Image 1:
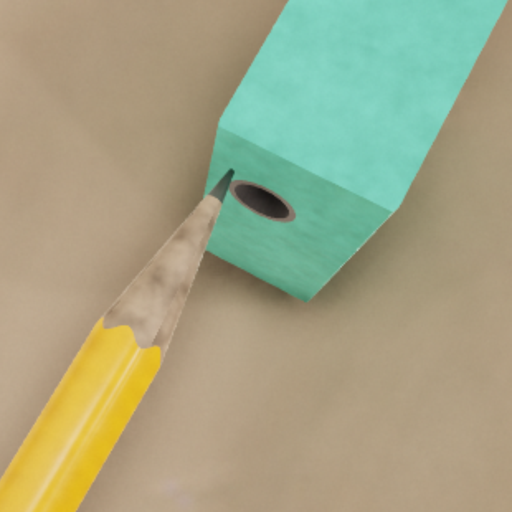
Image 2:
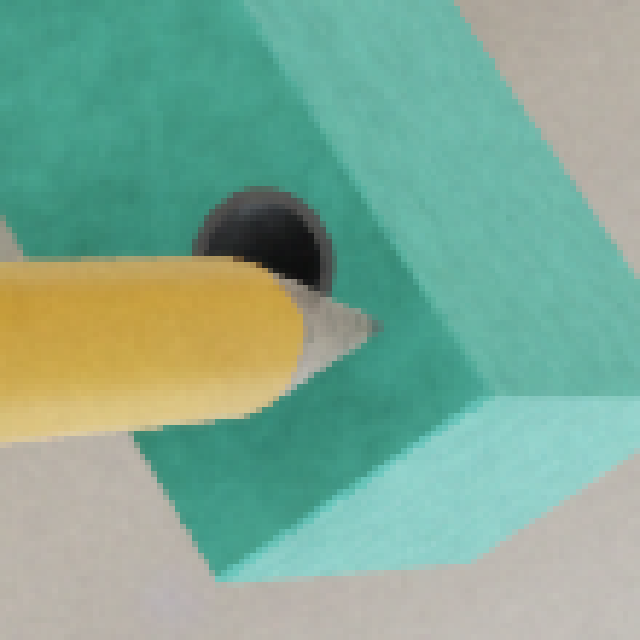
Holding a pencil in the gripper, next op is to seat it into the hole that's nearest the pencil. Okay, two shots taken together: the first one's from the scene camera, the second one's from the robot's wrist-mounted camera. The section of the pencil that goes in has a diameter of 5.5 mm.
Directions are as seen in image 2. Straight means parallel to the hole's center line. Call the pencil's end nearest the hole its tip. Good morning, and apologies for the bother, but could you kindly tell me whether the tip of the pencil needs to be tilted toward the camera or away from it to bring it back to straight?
Toward
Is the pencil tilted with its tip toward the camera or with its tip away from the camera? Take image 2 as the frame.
It's tilted 3° with its tip away from the camera.
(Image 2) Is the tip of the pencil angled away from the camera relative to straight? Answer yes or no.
yes
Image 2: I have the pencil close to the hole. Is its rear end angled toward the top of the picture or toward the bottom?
Bottom
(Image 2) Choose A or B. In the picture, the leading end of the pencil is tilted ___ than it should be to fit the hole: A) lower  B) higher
B
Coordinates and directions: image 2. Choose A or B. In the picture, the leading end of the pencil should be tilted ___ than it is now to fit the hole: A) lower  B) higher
A
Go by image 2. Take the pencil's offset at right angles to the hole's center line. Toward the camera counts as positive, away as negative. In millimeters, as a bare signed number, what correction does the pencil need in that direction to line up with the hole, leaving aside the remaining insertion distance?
-6.6
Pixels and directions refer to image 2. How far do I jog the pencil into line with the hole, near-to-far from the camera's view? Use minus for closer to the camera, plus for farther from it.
+6.6 mm
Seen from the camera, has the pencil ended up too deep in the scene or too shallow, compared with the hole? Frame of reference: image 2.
Too shallow
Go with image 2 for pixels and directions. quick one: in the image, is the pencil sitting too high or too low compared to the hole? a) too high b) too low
b
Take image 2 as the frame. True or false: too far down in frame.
True
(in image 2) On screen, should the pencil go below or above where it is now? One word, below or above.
above
